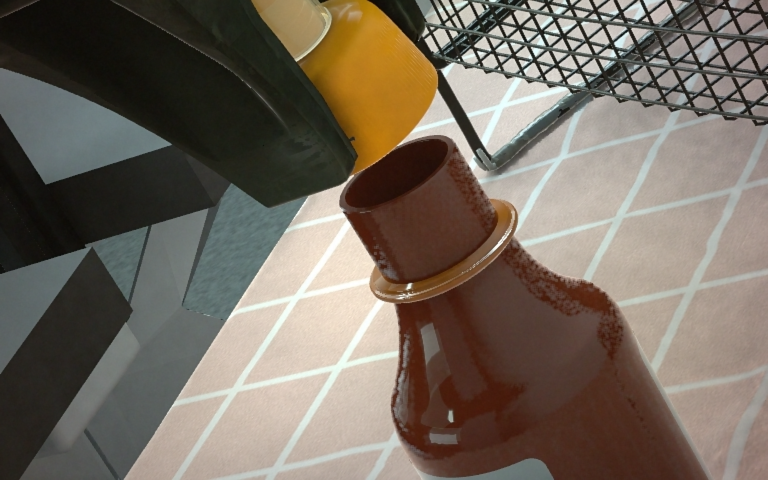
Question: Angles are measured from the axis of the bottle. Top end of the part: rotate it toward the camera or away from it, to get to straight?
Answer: Away
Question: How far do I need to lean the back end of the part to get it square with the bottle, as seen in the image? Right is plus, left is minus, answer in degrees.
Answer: 8°
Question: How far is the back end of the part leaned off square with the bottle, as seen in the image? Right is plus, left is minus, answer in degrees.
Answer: -8°
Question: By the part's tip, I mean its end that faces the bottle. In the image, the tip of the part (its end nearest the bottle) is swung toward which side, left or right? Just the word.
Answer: right
